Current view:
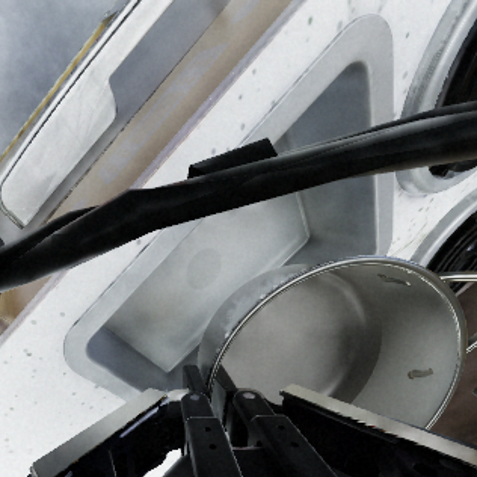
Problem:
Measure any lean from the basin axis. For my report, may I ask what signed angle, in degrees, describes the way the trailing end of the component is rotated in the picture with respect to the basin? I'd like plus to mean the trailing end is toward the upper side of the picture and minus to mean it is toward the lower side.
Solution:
+2°

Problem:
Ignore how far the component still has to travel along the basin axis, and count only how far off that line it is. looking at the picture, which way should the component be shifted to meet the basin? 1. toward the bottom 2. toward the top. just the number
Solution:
2

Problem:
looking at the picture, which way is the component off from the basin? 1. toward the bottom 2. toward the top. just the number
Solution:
1

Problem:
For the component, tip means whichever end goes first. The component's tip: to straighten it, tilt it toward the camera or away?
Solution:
Toward, by 27°.
